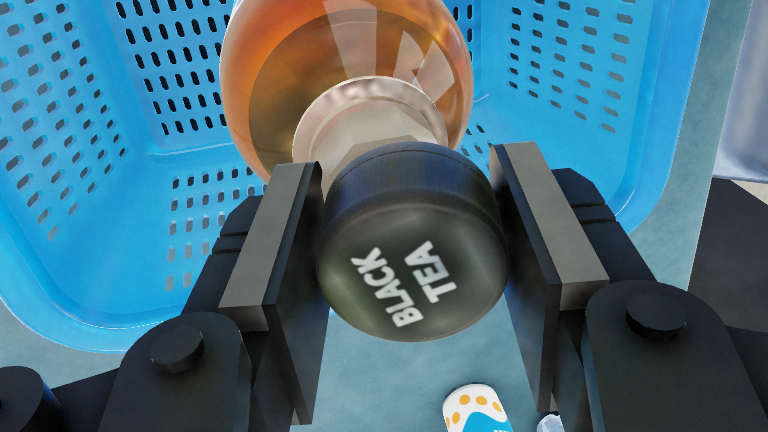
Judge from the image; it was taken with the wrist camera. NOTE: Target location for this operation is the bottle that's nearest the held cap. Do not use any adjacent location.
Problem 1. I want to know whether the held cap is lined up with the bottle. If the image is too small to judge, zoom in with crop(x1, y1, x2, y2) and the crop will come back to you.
crop(250, 30, 580, 360)
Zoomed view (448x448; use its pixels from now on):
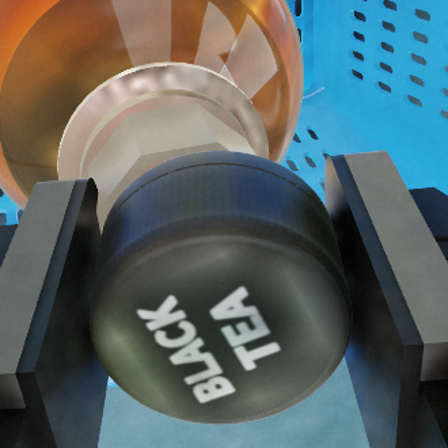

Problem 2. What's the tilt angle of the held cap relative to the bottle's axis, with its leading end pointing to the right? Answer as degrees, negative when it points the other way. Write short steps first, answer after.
Leading end at [217, 255]
10 mm back along its center line: [219, 303]
If it were straight, that would be at [236, 301]
The difference has a component of 16.9 px to the left
At about 8.57 px/mm, that's 16.9 / 8.57 = 2.0 mm
Its tail end leans asin(2.0 / 10) = 12° that way, so its leading end points to the right
Answer: 12

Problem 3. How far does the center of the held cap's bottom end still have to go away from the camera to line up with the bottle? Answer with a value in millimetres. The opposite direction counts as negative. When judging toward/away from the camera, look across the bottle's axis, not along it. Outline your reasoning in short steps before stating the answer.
Leading end at [217, 255], bottle at [187, 228]
Gap along the axis ≈ 3.8 mm
Pushed straight on, it lands at [210, 239]
Its miss has a component of 19.3 px further from the camera
Scale that way ≈ 6.33 px/mm
Offset = 19.3 / 6.33 = 3.0 mm
Answer: -3.0

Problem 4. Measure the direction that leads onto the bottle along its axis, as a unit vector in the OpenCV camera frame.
[-0.18, -0.54, 0.82]

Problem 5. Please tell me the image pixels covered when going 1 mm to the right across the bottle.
7.7

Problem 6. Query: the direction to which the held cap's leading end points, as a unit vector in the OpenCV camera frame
[0.02, -0.56, 0.83]

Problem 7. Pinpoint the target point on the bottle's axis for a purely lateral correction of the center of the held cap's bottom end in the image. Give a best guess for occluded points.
[193, 243]
